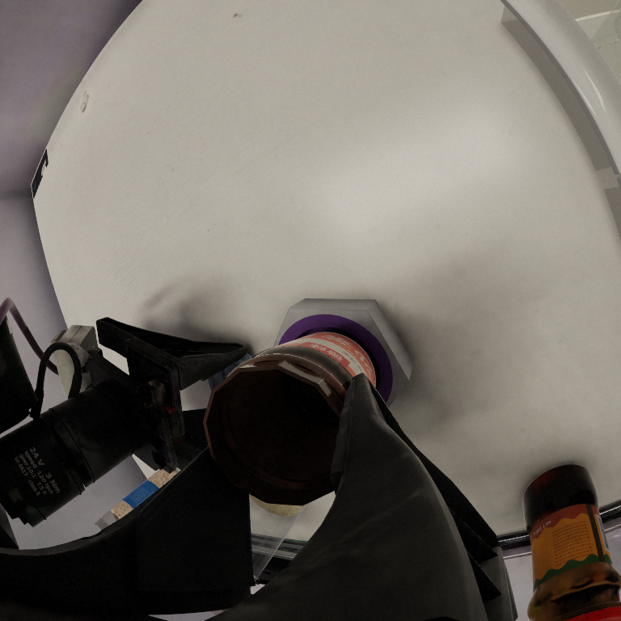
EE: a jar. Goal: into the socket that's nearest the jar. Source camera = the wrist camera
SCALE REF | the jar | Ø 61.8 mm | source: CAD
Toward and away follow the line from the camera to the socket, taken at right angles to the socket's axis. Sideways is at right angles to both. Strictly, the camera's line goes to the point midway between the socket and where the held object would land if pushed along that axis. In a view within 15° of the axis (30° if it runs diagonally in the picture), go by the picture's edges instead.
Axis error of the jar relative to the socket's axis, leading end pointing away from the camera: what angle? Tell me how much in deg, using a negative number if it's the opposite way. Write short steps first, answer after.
If it were straight, the jar would be seen about 36° from end-on
It's seen about 18° from end-on
Its rear end leans 36 - 18 = 18° closer to the camera, so its leading end points farther from the camera
Final answer: 18
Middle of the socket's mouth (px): [330, 374]
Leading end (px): [327, 379]
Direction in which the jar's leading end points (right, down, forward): [0.25, -0.01, 0.97]
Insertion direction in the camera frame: [0.40, -0.28, 0.87]
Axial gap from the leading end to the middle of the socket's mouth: 8.3 mm
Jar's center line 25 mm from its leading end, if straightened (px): [311, 399]
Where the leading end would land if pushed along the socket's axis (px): [331, 373]
